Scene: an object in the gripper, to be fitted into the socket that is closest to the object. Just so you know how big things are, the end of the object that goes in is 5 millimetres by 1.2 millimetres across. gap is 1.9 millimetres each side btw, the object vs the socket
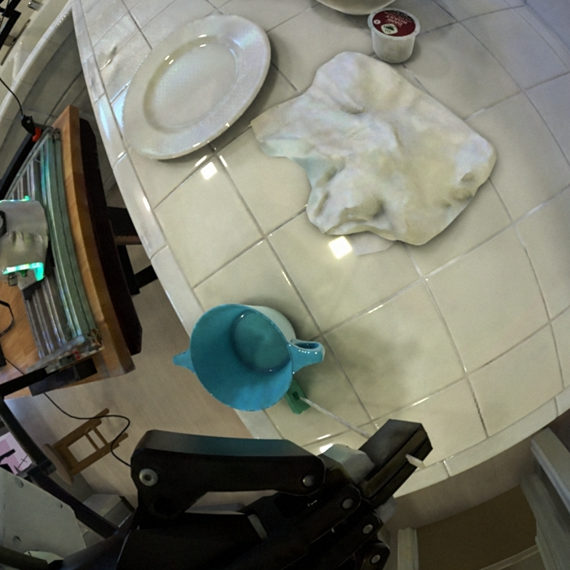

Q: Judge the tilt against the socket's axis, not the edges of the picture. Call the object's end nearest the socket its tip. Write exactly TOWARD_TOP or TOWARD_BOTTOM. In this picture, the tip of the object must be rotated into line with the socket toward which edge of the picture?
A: TOWARD_BOTTOM
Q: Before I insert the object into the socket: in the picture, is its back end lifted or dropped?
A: Dropped
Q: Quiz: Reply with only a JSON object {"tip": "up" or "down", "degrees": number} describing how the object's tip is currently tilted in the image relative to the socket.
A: {"tip": "up", "degrees": 7}
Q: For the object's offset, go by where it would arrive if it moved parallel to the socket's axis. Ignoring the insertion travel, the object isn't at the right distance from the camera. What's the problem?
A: It's too far from the camera.
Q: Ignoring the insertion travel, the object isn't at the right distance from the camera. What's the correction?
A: Bring it closer to the camera.
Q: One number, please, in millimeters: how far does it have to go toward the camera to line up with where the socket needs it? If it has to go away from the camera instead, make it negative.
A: +1.7 mm
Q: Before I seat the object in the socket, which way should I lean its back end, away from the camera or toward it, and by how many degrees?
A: Away from the camera, by 5 degrees.
